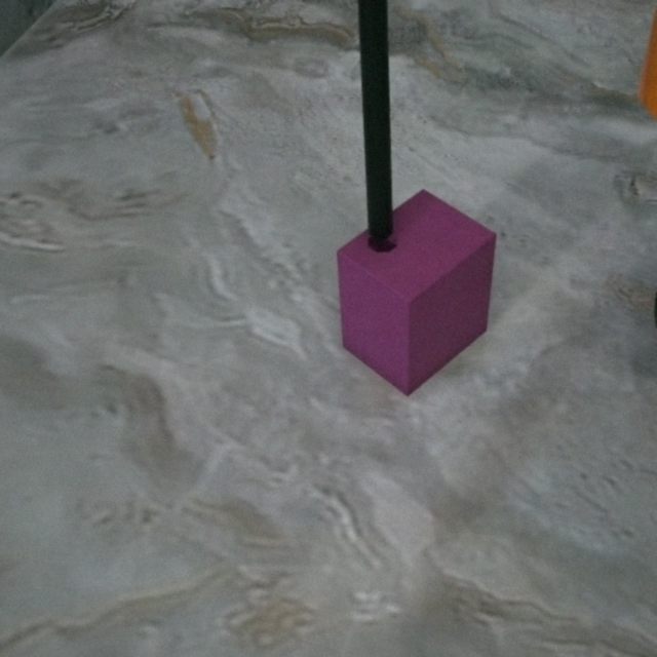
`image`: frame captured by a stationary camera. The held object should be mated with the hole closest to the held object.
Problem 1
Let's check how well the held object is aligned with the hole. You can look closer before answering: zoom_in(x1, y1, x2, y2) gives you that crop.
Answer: zoom_in(330, 150, 440, 260)
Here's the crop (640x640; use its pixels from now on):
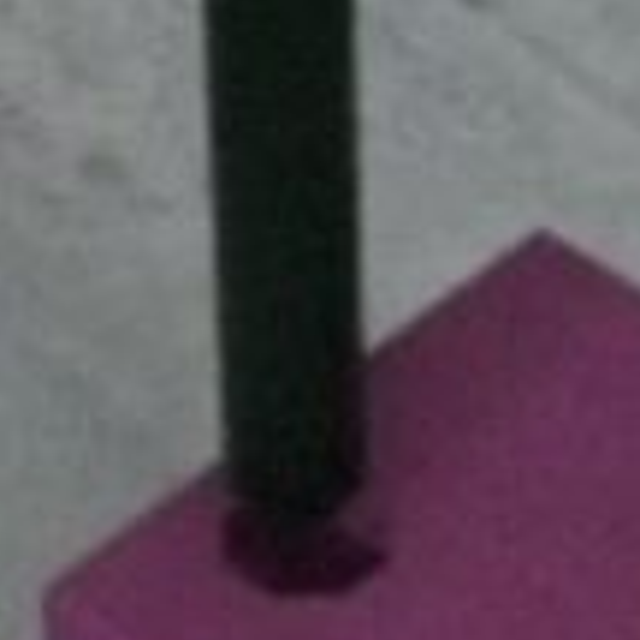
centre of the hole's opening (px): (307, 536)
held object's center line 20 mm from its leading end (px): (285, 185)
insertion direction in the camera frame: [0.05, 0.65, 0.76]
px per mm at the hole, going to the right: 18.0
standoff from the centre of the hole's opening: 1.8 mm
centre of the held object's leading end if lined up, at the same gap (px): (306, 513)
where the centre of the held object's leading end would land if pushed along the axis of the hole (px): (296, 515)

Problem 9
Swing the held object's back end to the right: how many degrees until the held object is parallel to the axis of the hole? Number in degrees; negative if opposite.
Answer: 1

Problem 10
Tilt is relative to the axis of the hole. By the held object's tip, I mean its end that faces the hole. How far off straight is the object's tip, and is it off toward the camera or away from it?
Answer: 8°, toward the camera

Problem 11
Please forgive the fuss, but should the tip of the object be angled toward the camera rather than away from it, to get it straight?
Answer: No

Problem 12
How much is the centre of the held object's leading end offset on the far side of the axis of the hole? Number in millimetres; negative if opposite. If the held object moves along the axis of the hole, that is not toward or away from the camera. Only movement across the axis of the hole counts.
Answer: 1.7

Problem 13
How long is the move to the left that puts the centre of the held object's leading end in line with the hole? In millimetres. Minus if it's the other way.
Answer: -0.6
